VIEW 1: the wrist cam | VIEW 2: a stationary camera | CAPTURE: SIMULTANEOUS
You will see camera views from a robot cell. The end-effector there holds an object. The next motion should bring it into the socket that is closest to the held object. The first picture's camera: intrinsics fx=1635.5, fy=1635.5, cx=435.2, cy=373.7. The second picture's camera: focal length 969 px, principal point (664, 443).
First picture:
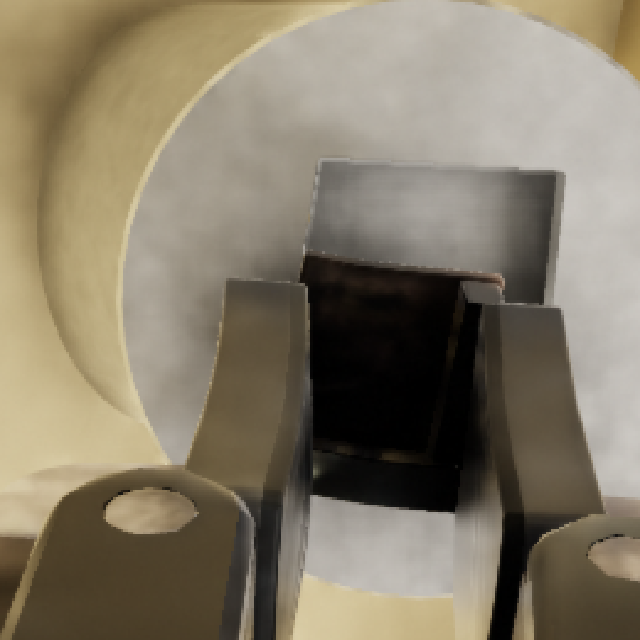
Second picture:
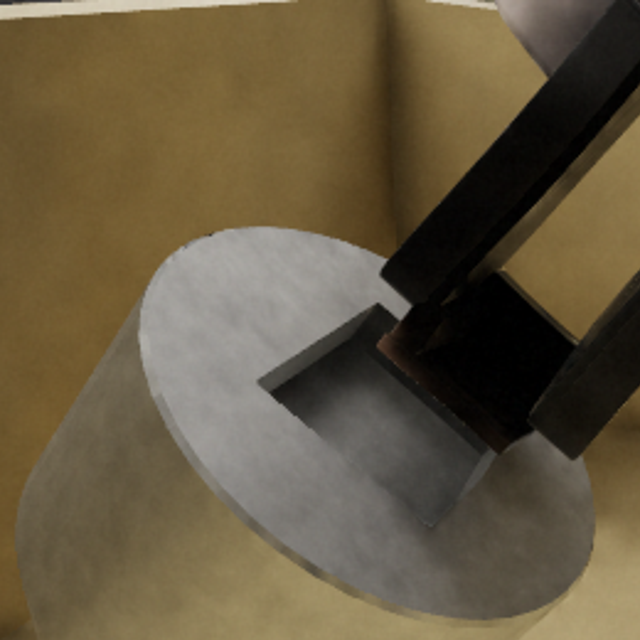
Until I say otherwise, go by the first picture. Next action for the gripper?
Swing the object's rear end 12° toward the top of the picture, pivoting on its leading end. Roll it 5° counterclockwise, as seen from its rear end. Move the object 4 mm right and 5 mm toward the top of the picture. Then slide it straight in.
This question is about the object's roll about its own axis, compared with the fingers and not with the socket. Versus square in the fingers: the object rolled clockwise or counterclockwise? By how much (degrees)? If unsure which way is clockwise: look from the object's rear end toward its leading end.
5° clockwise
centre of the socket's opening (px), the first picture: (425, 308)
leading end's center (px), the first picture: (380, 370)
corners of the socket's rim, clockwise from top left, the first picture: (308, 150), (566, 172), (537, 460), (287, 441)
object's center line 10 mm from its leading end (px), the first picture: (382, 419)
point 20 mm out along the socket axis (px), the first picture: (434, 348)
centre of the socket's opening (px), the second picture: (404, 408)
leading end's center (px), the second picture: (469, 387)
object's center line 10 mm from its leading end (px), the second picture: (526, 322)
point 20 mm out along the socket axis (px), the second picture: (512, 284)
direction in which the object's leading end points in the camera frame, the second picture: [-0.67, 0.70, 0.24]
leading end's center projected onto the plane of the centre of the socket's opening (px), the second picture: (447, 412)
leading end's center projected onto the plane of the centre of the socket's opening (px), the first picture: (380, 360)
